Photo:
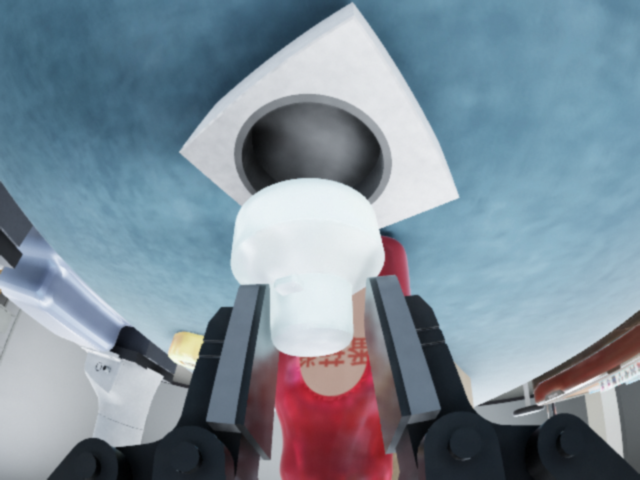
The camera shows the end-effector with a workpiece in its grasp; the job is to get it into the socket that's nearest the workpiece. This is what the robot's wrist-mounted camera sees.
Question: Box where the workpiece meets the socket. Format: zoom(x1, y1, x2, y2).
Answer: zoom(100, 30, 490, 420)
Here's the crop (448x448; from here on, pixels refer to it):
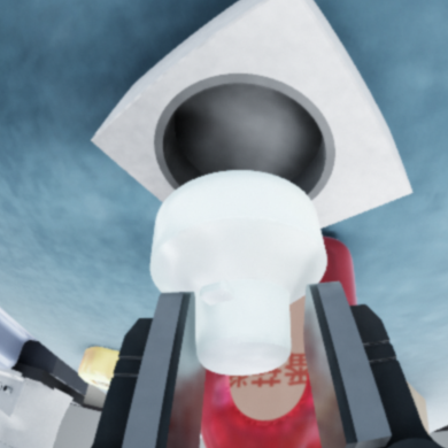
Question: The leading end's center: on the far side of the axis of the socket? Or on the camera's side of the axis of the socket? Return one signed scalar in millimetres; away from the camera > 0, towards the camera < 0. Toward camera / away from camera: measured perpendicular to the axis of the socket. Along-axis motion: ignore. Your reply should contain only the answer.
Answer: 11.9
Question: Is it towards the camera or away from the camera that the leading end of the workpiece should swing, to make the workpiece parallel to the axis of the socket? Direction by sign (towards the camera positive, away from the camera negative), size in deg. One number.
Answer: -1
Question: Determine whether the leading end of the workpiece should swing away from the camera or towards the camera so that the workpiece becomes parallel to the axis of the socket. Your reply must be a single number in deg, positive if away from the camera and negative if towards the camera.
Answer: 1
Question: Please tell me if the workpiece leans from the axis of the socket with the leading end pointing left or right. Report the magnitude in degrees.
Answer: left, 9°
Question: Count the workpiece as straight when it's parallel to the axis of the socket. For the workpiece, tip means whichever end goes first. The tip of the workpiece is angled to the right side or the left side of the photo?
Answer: It is angled to the left side.
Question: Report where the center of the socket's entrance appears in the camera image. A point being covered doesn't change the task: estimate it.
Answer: (242,158)
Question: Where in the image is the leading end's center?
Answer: (236,229)
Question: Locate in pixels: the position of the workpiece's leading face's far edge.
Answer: (229,272)
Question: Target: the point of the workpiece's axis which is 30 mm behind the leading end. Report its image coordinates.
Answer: (243,339)
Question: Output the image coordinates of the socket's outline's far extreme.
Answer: (233,213)
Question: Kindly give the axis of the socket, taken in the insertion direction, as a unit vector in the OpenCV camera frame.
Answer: [0.09, -0.77, 0.63]
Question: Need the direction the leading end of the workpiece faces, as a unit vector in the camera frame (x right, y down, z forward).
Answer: [-0.07, -0.80, 0.59]
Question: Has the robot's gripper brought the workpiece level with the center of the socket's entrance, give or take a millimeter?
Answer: no
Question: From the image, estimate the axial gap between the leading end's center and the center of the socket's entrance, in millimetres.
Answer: 14.8 mm
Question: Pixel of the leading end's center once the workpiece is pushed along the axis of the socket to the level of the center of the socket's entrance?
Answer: (242,191)
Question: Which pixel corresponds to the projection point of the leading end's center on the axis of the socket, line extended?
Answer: (236,195)
